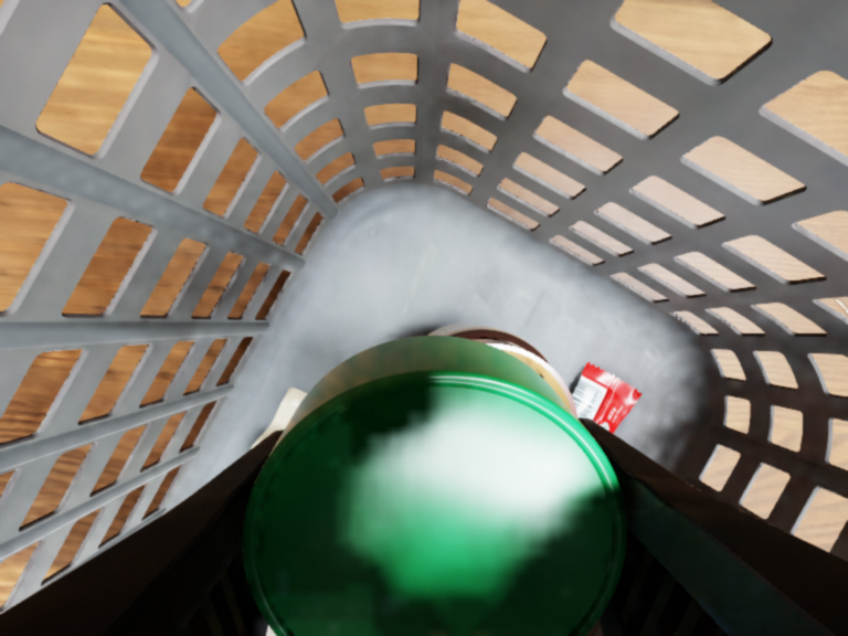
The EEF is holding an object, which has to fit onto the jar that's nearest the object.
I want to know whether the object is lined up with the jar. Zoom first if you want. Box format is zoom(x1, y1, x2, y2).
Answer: zoom(140, 176, 600, 636)
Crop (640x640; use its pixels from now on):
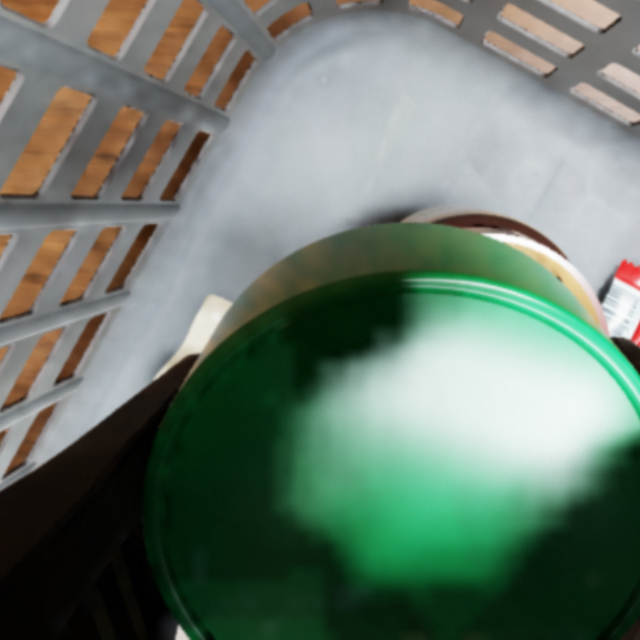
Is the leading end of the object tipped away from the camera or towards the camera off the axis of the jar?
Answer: Towards
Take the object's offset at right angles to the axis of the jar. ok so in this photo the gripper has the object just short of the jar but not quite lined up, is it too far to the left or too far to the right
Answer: too far to the left
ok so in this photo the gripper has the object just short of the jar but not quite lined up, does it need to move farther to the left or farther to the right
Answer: farther to the right
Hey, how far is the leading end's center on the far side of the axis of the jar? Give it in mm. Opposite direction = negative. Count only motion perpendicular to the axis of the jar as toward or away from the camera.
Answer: -10
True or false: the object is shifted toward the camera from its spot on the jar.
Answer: True
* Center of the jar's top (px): (489, 355)
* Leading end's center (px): (406, 425)
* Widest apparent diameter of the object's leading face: 422 px
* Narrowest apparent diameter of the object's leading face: 375 px
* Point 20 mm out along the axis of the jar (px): (507, 386)
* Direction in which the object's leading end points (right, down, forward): [-0.03, -0.21, 0.98]
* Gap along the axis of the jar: 44 mm
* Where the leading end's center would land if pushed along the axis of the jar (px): (399, 342)
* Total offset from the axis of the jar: 22 mm
